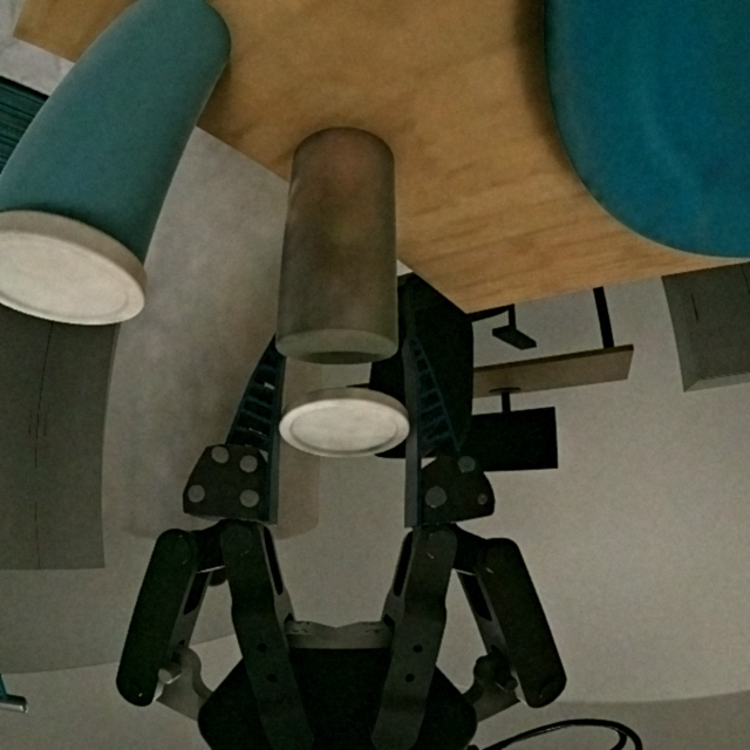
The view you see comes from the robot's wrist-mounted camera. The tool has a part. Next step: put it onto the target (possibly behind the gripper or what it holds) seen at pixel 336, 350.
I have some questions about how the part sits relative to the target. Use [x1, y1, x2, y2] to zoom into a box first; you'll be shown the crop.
[230, 330, 440, 540]
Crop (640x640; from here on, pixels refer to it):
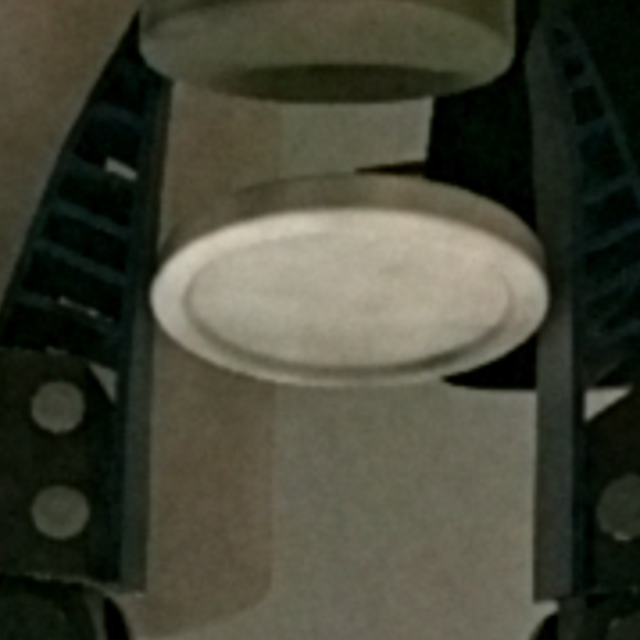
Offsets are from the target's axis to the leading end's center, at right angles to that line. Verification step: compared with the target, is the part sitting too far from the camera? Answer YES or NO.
YES
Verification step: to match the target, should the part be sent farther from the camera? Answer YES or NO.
NO
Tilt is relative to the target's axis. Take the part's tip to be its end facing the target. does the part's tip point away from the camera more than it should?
yes
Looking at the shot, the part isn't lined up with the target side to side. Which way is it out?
Right
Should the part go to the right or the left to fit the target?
It should go to the left.
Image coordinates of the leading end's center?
(350, 273)
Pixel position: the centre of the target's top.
(326, 61)
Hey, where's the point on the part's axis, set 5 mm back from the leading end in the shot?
(350, 315)
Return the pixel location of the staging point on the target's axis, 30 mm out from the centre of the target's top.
(323, 355)
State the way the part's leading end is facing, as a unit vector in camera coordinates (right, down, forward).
[-0.03, -0.83, 0.56]
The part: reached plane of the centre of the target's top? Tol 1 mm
no
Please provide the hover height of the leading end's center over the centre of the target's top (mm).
21 mm
